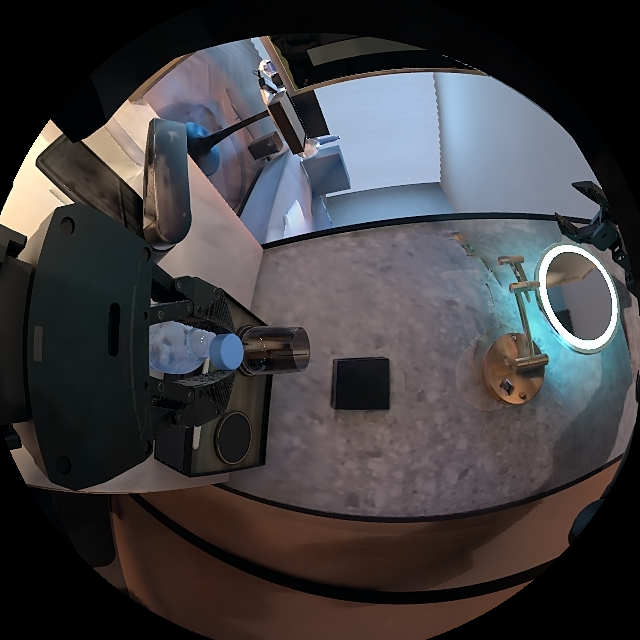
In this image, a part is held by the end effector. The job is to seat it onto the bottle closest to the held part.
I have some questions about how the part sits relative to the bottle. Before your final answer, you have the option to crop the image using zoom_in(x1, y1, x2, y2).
zoom_in(160, 310, 260, 410)
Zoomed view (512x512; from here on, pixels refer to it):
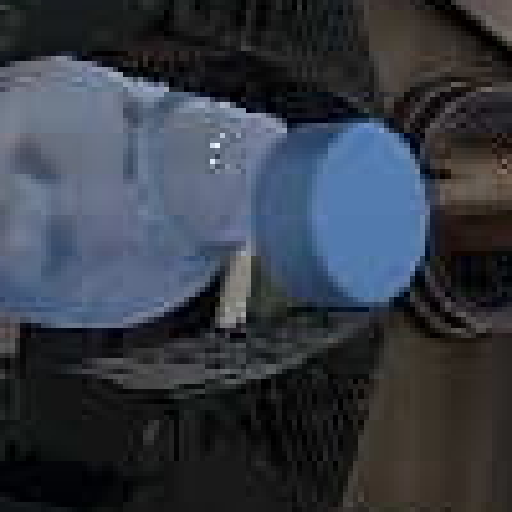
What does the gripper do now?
Move the part 8 mm up in the image and 5 mm towards the camera. Then slide it straight on.
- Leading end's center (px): (313, 214)
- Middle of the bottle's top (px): (245, 167)
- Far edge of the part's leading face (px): (369, 211)
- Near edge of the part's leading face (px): (250, 218)
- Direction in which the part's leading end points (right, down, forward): [-0.95, 0.08, 0.31]
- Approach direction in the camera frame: [-0.95, 0.09, 0.32]
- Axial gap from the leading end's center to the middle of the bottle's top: 11 mm
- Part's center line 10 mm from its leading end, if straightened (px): (357, 214)
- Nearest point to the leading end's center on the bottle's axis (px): (291, 165)
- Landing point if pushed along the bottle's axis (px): (267, 215)
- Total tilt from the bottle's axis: 0°
